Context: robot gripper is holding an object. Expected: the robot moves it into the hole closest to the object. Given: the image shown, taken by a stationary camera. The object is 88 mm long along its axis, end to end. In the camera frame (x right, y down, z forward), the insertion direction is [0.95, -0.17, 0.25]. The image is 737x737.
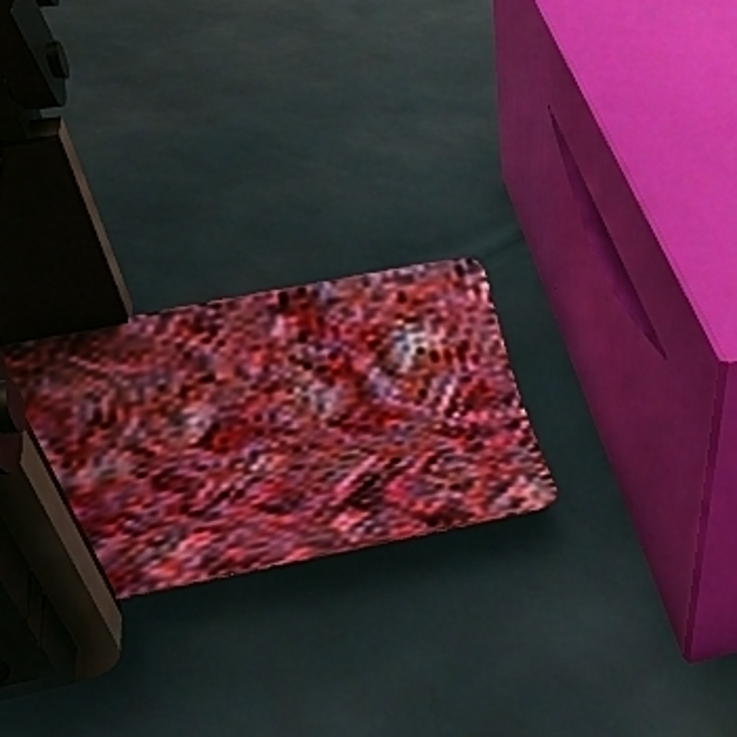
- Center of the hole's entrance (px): (598,239)
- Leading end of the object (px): (518,379)
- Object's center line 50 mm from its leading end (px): (167,447)
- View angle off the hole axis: 77 degrees
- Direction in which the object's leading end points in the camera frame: [0.95, -0.19, 0.25]
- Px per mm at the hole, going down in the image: 7.5
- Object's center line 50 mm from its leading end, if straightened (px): (166,440)
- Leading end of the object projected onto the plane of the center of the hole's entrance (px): (588,367)
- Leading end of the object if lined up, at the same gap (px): (518,250)

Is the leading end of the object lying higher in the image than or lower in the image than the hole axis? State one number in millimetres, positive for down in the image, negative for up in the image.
18

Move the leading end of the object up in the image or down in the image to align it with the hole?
Up

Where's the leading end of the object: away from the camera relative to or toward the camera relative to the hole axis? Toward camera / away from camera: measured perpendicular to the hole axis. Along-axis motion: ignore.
Away

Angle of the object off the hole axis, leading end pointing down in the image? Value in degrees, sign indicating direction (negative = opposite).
-1
